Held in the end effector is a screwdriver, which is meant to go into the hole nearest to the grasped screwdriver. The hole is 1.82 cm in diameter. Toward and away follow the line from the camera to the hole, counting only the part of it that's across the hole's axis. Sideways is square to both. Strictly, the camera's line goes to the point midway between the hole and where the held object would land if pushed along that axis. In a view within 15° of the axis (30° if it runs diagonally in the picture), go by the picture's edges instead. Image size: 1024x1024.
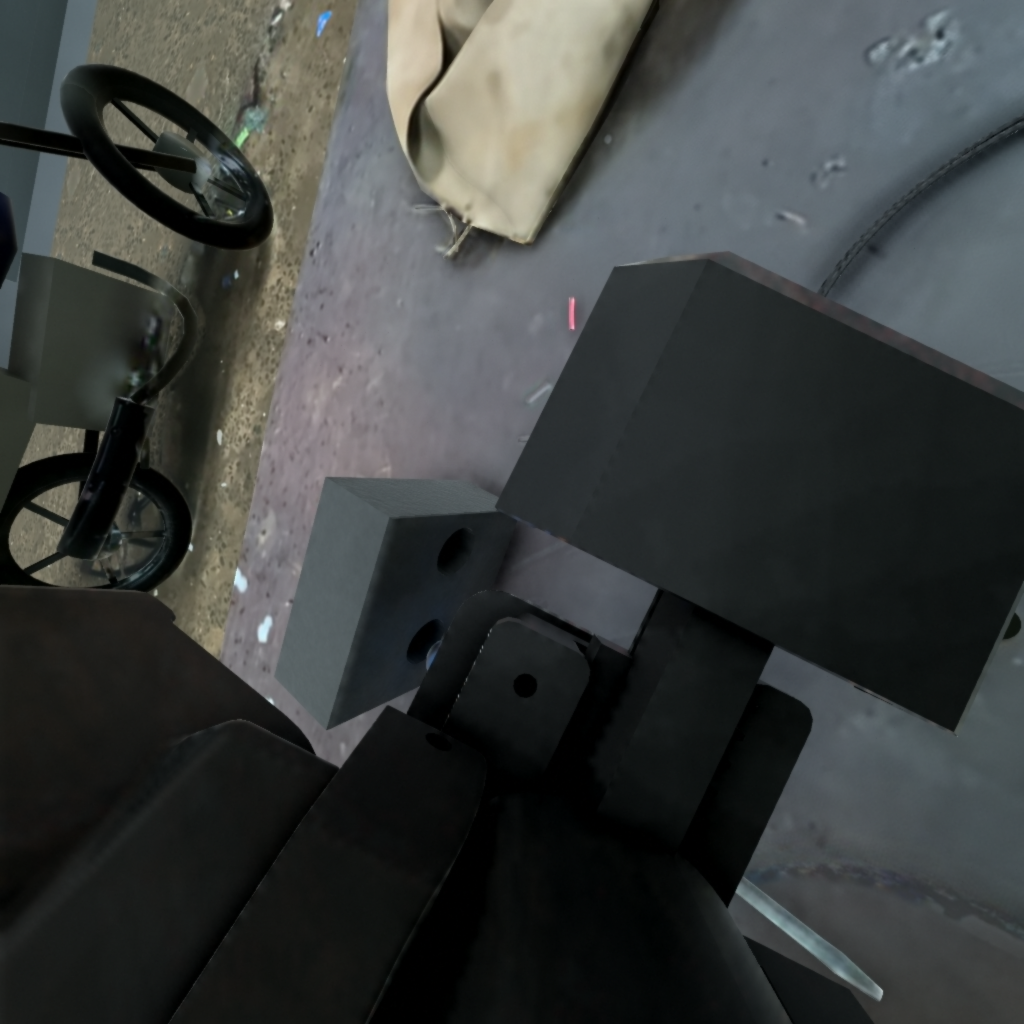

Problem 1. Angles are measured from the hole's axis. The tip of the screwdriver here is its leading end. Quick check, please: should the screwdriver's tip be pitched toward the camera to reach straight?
Yes
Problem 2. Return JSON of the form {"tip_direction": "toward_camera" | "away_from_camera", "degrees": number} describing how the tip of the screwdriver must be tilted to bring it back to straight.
{"tip_direction": "toward_camera", "degrees": 4}
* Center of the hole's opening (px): (426, 641)
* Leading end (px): (435, 650)
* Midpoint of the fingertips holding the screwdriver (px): (521, 732)
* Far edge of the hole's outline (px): (435, 648)
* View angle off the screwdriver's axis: 59°
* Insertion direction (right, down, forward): [-0.78, -0.41, 0.47]
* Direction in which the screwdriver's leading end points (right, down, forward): [-0.75, -0.39, 0.53]
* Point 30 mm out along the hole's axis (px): (489, 690)
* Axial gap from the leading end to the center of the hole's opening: 5.2 mm
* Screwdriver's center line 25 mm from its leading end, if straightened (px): (488, 691)
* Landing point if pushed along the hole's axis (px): (425, 642)
